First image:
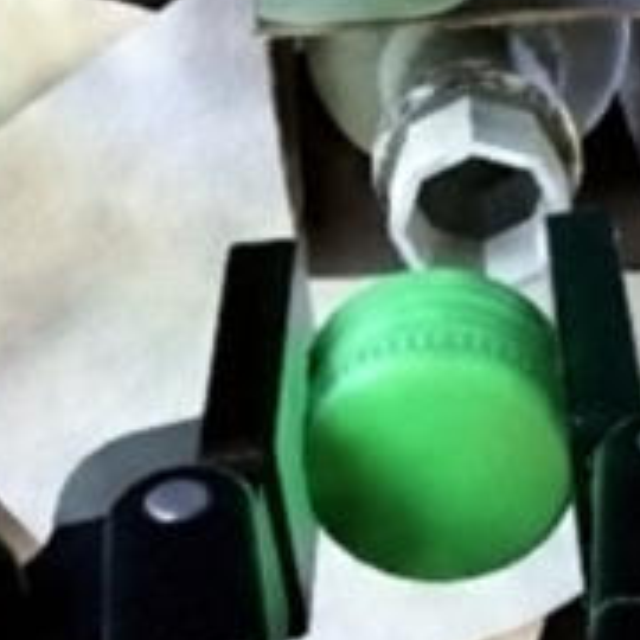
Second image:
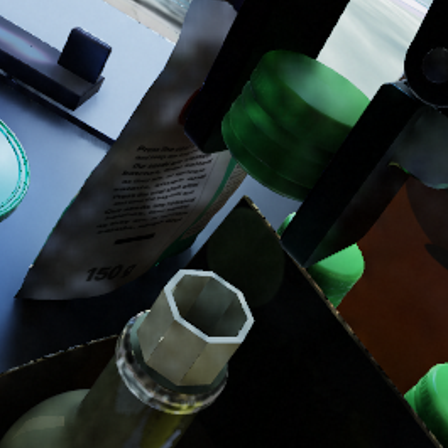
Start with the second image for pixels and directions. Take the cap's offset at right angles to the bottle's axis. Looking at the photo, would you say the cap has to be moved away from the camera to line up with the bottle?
No

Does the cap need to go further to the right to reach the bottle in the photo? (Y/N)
Y

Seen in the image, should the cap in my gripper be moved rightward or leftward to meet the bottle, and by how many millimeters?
Rightward, 4.7 mm
